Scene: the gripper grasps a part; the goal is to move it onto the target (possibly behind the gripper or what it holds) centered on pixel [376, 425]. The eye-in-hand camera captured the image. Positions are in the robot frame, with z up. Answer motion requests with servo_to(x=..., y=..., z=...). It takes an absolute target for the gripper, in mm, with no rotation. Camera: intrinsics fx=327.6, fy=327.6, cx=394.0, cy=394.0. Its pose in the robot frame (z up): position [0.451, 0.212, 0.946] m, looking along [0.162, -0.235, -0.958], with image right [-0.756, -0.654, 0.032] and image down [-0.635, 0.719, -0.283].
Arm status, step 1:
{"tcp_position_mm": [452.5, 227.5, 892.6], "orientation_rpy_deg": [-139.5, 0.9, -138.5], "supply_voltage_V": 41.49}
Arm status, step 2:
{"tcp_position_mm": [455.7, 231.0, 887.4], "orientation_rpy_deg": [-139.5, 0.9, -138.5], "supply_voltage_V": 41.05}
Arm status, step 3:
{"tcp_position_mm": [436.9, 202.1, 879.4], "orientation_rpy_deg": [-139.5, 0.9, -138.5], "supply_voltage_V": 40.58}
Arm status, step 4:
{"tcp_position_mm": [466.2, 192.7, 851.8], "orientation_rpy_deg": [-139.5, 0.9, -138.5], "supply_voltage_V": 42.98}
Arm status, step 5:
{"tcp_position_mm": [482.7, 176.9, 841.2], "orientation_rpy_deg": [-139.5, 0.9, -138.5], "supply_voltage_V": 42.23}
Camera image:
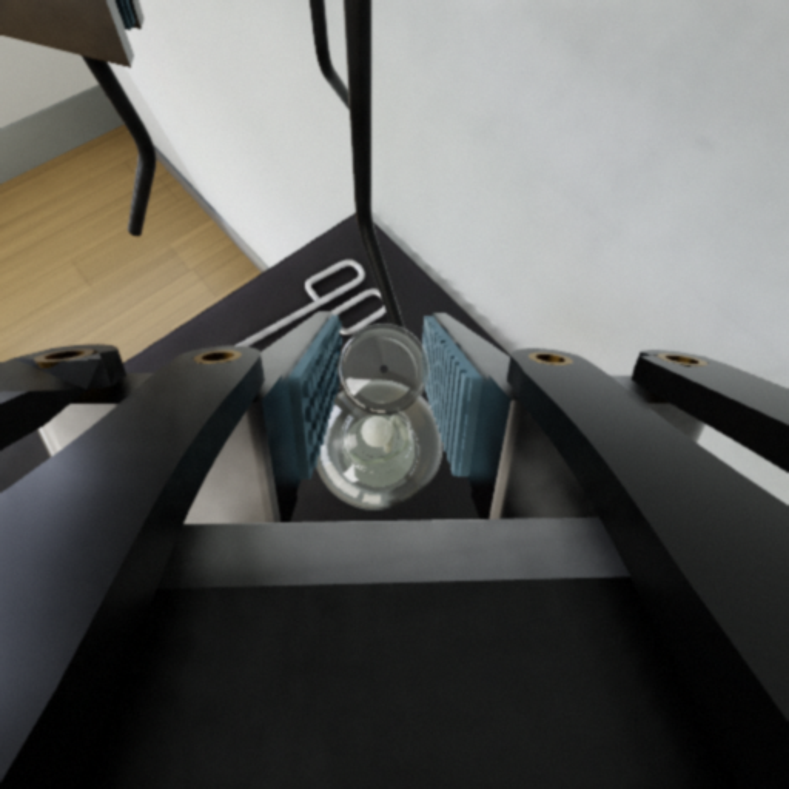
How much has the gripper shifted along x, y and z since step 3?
[45.8, -25.2, -38.2]
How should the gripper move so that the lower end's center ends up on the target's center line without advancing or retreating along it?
servo_to(x=478.8, y=186.5, z=841.2)
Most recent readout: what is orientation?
[-139.5, 0.9, -138.5]
